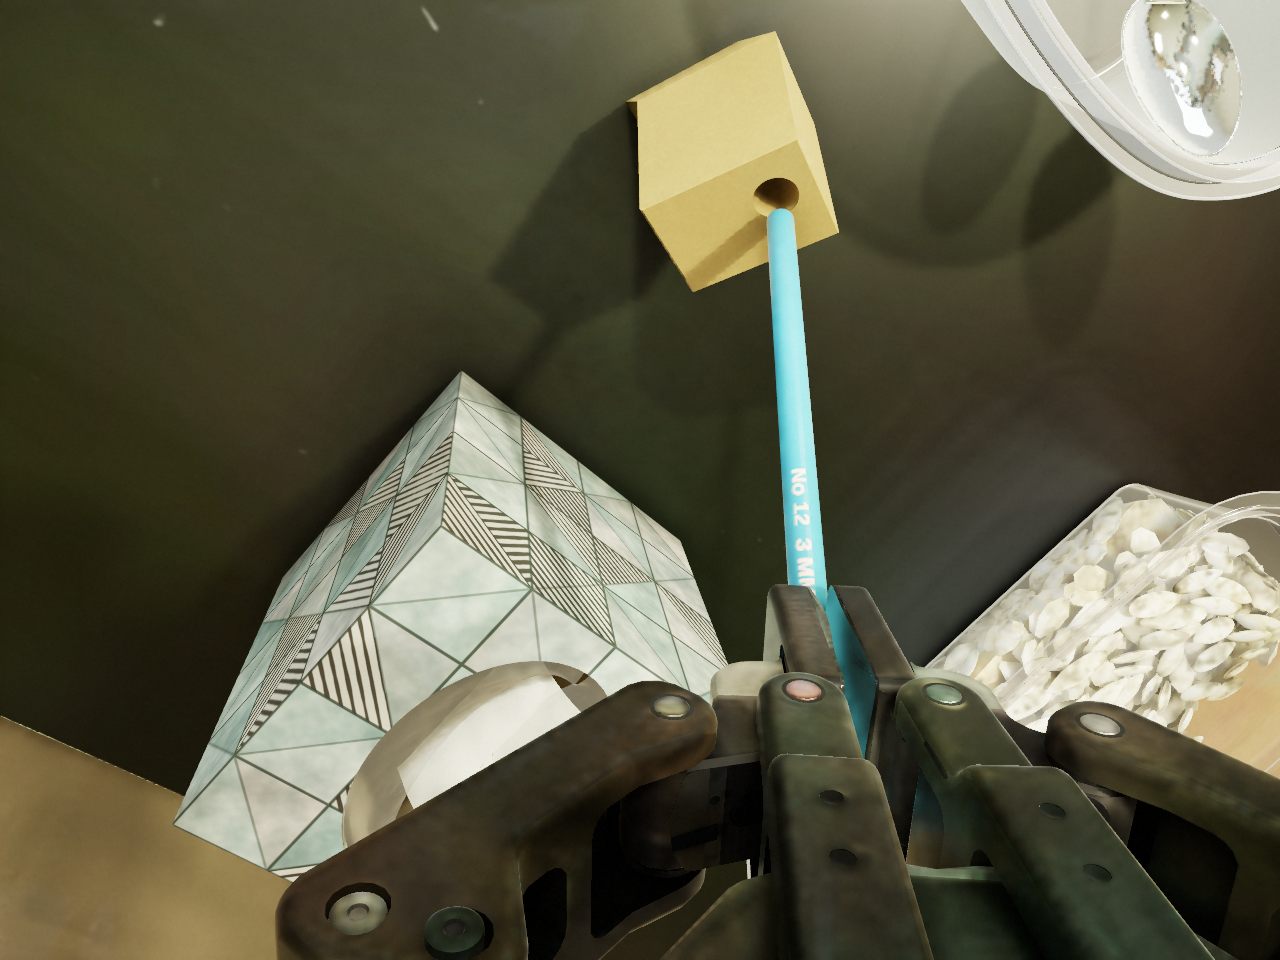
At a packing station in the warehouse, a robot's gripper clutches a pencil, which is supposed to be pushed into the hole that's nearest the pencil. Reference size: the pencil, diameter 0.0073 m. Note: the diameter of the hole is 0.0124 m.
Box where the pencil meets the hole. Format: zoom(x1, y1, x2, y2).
zoom(730, 150, 880, 300)
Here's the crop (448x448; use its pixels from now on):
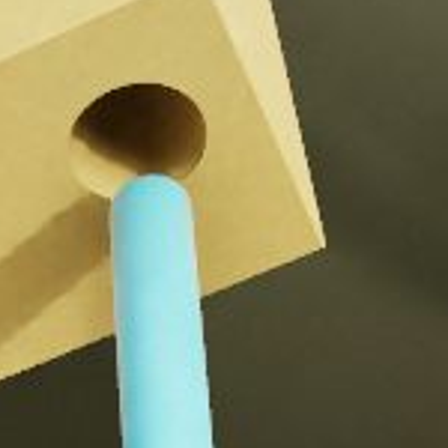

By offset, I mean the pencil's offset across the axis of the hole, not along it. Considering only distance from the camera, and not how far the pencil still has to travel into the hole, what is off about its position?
It is too far from the camera

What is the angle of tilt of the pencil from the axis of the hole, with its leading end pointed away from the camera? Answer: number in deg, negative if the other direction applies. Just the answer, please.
1

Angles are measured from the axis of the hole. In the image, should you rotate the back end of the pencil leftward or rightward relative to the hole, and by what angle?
Rightward, 3°

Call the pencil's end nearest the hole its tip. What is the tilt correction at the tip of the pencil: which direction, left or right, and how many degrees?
Left, 3°
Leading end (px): [149, 203]
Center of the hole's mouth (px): [136, 142]
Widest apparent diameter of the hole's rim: 142 px
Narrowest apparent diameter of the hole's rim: 115 px
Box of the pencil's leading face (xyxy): [108, 169, 190, 237]
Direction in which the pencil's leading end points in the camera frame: [0.05, -0.80, 0.60]
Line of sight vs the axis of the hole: 37 deg
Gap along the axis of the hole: 3.3 mm
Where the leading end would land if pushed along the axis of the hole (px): [145, 181]
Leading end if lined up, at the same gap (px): [140, 165]
